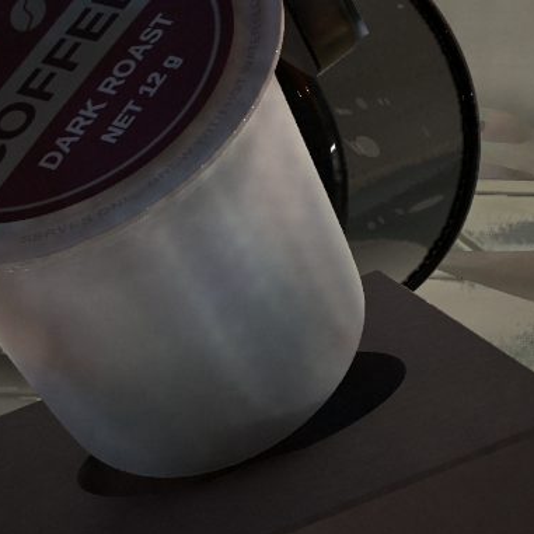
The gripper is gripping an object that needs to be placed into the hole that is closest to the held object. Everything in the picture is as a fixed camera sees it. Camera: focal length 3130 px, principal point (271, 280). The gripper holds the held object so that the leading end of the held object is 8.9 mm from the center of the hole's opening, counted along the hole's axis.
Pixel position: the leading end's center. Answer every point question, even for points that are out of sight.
(215, 352)
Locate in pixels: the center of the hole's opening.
(241, 421)
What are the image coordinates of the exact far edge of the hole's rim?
(226, 381)
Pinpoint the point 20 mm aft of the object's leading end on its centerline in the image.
(147, 238)
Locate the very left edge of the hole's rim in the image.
(76, 480)
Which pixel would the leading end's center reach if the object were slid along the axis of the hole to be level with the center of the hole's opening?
(240, 424)
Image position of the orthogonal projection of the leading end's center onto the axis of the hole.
(215, 350)
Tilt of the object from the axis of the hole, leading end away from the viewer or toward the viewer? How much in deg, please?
30 deg away
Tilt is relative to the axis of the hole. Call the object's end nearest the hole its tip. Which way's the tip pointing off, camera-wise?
Away from the camera.
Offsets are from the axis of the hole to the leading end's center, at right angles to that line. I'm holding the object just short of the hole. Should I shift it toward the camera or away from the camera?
I should shift it away from the camera.
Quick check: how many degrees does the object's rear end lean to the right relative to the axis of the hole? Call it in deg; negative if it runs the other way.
-8
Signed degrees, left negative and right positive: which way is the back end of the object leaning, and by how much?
-8°
